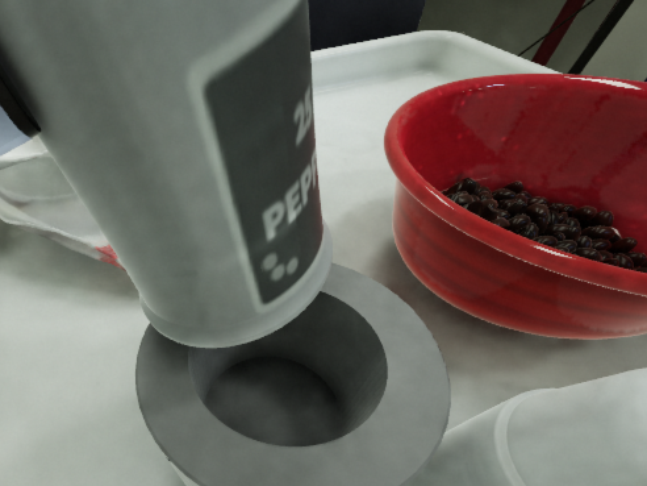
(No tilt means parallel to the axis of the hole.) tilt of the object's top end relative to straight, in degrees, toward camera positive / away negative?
+5°

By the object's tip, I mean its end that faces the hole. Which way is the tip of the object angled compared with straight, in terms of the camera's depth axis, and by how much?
Away from the camera, 5°

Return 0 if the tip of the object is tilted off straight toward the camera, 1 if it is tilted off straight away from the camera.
1

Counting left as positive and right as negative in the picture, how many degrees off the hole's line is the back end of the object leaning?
13°

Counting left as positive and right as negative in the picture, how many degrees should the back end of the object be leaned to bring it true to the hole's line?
-13°

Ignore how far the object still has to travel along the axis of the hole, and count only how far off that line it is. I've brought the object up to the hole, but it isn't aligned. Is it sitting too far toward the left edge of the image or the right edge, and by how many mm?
The left edge, 15.1 mm

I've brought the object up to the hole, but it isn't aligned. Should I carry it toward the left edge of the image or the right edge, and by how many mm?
The right edge, 15.1 mm

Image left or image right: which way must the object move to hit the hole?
Image right

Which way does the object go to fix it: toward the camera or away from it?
Toward the camera, 13.3 mm.
